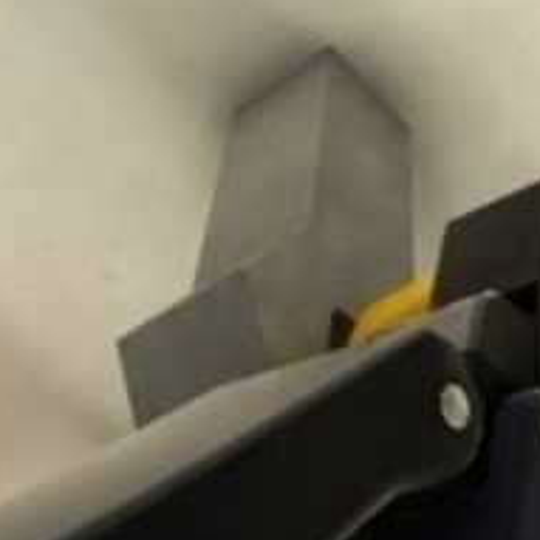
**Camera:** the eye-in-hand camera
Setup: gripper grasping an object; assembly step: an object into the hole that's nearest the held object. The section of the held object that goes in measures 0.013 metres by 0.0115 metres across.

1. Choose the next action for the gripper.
Roll the object 20° counterclockwise, as seen from its rear end. Then slide it straight in.
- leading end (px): (367, 359)
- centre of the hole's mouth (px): (360, 367)
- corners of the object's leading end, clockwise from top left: (355, 316), (394, 365), (380, 403), (338, 351)
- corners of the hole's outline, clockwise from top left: (330, 299), (392, 353), (391, 435), (324, 382)
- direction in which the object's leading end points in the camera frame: [-0.79, 0.54, 0.29]
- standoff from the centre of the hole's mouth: 1.6 mm
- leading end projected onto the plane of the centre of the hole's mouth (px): (358, 363)
